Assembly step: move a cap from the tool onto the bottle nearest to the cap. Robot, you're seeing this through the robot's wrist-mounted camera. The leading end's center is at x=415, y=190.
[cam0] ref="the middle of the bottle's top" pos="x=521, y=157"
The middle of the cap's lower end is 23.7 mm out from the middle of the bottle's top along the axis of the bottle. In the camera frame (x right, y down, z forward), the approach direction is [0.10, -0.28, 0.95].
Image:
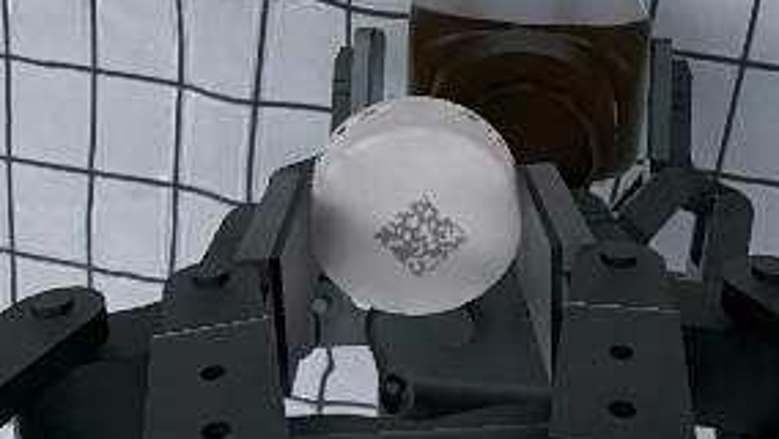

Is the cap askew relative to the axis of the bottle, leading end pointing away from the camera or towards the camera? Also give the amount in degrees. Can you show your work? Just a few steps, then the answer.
If it were straight, the cap would be seen about 26° from end-on
It's seen about 29° from end-on
Its tail end leans 29 - 26 = 3° away from the camera, so its leading end points towards the camera
Final answer: 3 deg towards
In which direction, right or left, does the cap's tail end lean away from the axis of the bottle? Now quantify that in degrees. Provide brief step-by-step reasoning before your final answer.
Leading end at x=415, y=190
10 mm back along its center line: x=415, y=218
If it were straight, that would be at x=407, y=215
The difference has a component of 8.4 px right
At about 5.64 px/mm, that's 8.4 / 5.64 = 1.5 mm
Its tail end leans asin(1.5 / 10) = 9° that way, so its leading end points left
Final answer: 9 deg right
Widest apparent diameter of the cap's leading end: 206 px
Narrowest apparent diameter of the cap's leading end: 181 px
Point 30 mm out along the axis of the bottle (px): x=520, y=223
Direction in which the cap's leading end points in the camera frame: [-0.04, -0.35, 0.94]
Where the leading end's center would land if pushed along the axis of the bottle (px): x=429, y=143
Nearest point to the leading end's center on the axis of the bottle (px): x=520, y=207
